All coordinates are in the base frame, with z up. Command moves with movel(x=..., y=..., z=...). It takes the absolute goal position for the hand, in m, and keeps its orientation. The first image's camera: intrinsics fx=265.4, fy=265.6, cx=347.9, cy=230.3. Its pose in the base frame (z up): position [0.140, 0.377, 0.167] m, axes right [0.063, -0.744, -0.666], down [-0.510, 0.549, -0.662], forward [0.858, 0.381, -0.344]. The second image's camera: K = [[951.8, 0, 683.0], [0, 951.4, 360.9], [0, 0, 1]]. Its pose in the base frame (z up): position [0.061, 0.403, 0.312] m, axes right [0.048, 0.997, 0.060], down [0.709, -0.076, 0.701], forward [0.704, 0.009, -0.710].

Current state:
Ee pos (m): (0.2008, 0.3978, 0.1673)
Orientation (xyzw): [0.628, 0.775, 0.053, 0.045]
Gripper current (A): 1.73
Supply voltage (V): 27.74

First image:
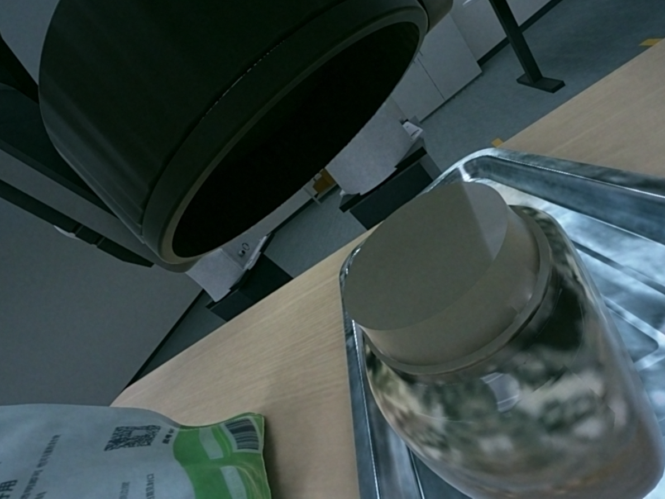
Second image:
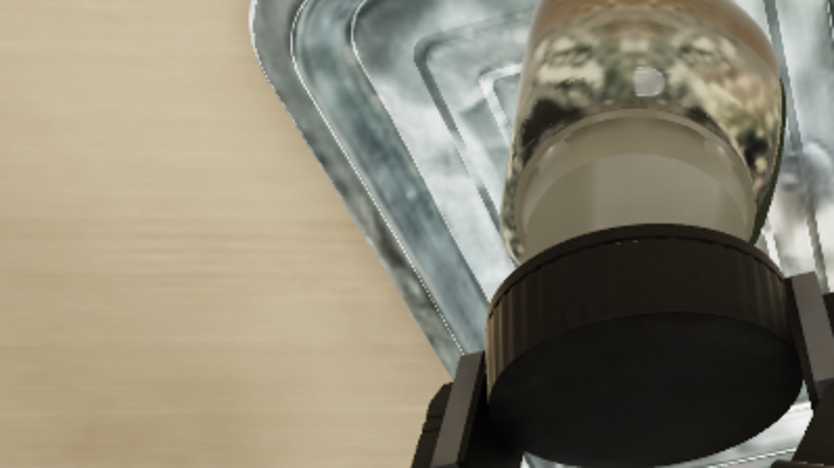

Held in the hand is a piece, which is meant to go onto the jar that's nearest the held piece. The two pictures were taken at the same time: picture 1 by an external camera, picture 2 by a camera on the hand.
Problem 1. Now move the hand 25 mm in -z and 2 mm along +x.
movel(x=0.2028, y=0.3978, z=0.1423)
